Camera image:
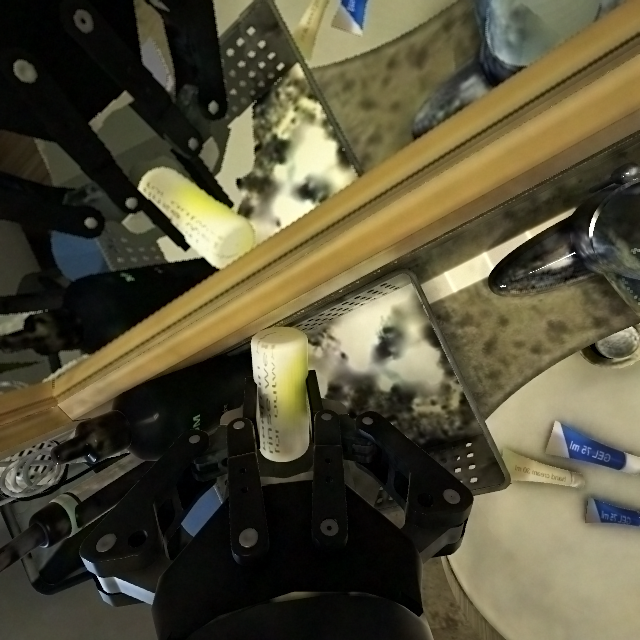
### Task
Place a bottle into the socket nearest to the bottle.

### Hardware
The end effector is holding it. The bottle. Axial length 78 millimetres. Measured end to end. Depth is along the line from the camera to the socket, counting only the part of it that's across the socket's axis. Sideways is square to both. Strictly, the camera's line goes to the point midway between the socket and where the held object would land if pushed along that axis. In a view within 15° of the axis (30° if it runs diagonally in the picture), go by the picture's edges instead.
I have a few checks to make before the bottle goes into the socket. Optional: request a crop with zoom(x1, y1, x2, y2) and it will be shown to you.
zoom(90, 300, 370, 580)
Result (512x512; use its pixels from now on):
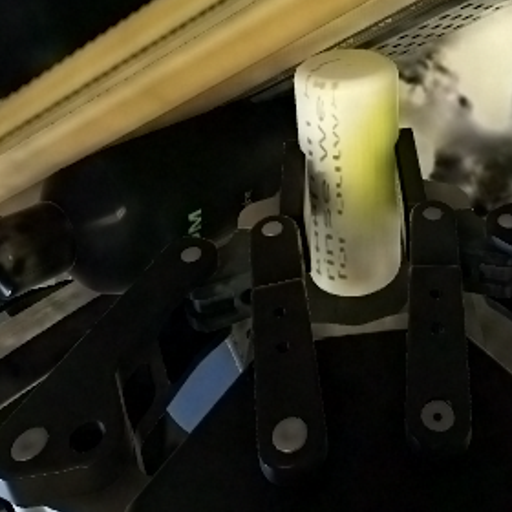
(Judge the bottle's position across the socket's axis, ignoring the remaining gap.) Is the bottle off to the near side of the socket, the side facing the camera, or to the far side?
near
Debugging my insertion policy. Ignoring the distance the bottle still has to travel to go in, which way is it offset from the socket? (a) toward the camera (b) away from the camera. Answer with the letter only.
a
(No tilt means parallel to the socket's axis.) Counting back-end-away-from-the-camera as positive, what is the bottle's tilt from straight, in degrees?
-13 degrees
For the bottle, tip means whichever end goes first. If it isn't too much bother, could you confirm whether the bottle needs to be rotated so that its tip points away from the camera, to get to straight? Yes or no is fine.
No
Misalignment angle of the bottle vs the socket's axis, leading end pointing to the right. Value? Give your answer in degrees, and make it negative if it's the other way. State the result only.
-21
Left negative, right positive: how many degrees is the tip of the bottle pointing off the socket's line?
-21°
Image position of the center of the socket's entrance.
(374, 296)
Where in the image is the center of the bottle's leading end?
(355, 270)
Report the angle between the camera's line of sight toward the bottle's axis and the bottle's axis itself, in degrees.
49°
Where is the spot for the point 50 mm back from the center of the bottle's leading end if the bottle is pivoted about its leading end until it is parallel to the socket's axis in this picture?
(283, 154)
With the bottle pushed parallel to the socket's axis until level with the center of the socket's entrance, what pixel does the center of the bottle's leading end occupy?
(374, 301)
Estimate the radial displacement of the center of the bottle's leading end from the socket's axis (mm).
2.2 mm
